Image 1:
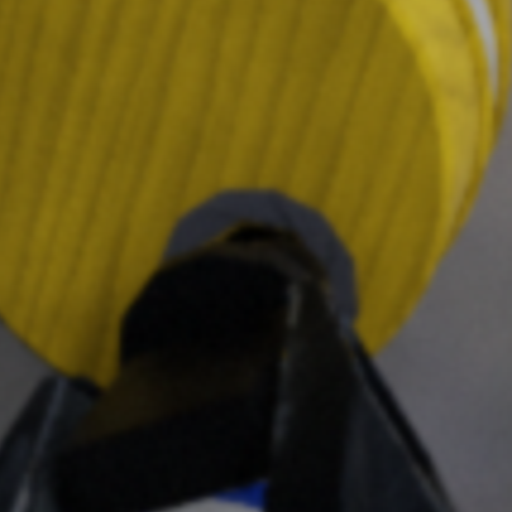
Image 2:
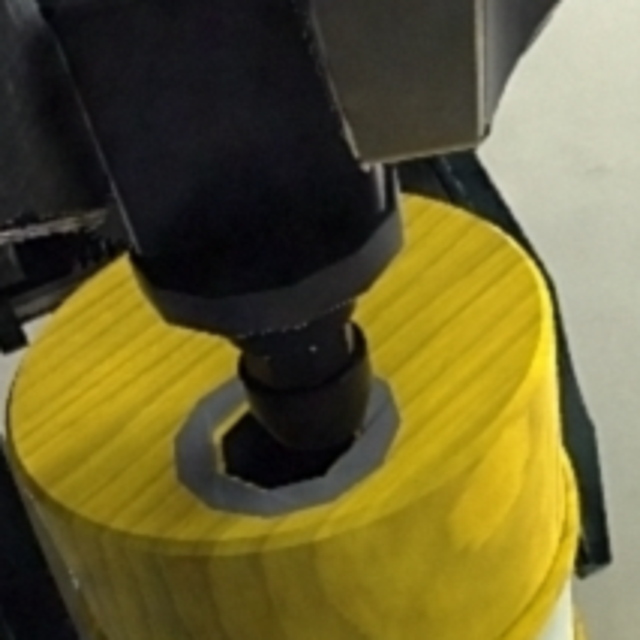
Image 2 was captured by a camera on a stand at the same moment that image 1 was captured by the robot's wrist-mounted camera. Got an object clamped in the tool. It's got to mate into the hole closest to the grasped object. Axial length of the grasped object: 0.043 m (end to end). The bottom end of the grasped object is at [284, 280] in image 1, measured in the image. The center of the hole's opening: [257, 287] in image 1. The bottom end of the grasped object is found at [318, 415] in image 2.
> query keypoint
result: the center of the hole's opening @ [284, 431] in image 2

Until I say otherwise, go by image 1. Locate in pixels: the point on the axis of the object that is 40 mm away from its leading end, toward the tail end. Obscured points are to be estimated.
[176, 451]

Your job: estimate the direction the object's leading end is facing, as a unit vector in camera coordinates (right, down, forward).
[0.31, -0.32, 0.90]

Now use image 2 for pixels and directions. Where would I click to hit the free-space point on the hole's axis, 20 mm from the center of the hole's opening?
[232, 258]

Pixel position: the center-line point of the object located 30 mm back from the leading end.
[237, 132]

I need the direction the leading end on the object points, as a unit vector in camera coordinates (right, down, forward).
[0.24, 0.70, 0.67]

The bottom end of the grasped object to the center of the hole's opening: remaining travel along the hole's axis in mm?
1 mm

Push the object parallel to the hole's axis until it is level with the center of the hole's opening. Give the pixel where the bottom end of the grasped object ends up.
[321, 425]

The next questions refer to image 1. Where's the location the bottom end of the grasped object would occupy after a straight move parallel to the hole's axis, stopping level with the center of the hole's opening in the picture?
[287, 276]

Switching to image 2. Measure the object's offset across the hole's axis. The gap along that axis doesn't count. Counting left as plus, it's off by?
-4 mm

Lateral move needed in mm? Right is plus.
-4 mm

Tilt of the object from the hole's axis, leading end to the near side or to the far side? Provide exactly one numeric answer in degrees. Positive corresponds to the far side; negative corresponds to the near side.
1.2

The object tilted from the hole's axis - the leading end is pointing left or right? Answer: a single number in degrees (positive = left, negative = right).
-0.6

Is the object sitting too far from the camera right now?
No

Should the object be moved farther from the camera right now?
Yes
